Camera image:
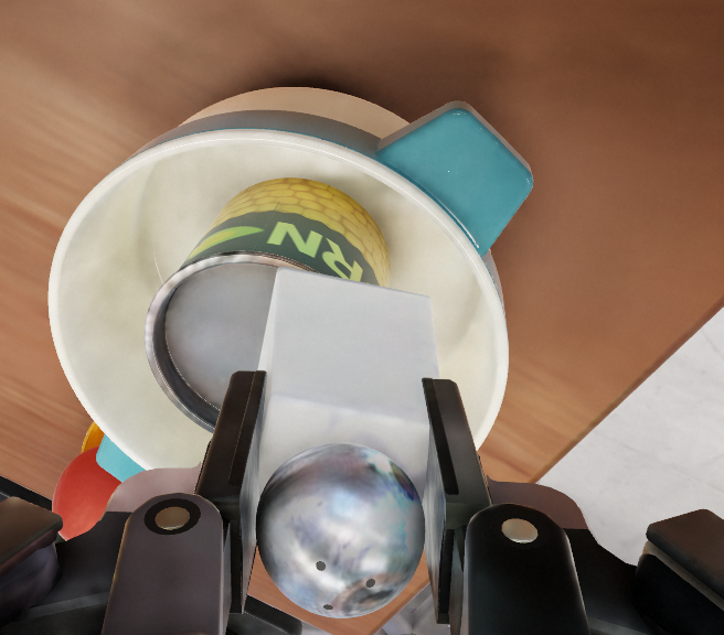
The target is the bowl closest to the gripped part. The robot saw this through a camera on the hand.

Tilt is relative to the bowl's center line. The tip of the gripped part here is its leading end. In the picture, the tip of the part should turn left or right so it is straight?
right
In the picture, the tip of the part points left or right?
left
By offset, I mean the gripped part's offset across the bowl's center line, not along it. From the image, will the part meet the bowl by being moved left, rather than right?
Yes
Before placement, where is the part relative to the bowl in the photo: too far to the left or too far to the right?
It's too far to the right.
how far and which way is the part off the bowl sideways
16.2 mm right
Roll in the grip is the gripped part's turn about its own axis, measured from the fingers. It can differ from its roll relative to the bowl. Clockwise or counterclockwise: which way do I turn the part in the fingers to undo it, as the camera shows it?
counterclockwise
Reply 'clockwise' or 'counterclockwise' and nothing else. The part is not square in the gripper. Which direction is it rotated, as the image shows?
clockwise
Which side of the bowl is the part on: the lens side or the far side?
the lens side
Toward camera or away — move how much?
19.7 mm away from the camera.
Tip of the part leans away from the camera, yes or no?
Yes
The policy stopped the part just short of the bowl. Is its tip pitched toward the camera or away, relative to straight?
Its tip is pitched away from the camera.
